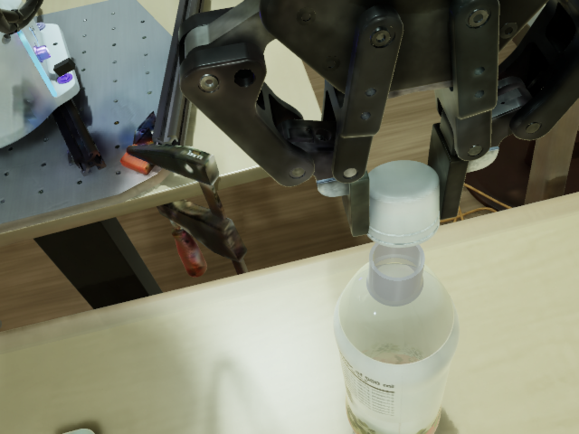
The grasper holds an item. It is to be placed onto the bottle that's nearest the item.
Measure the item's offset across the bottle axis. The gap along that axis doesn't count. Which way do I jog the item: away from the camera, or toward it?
toward
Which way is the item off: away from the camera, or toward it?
away
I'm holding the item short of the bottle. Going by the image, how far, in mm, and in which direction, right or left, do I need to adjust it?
1.3 mm, left
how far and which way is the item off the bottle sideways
1.3 mm right
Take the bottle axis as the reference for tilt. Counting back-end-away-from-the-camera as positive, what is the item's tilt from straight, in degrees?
14 degrees
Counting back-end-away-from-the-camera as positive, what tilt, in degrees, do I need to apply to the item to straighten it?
-14 degrees
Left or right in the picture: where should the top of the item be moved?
Right
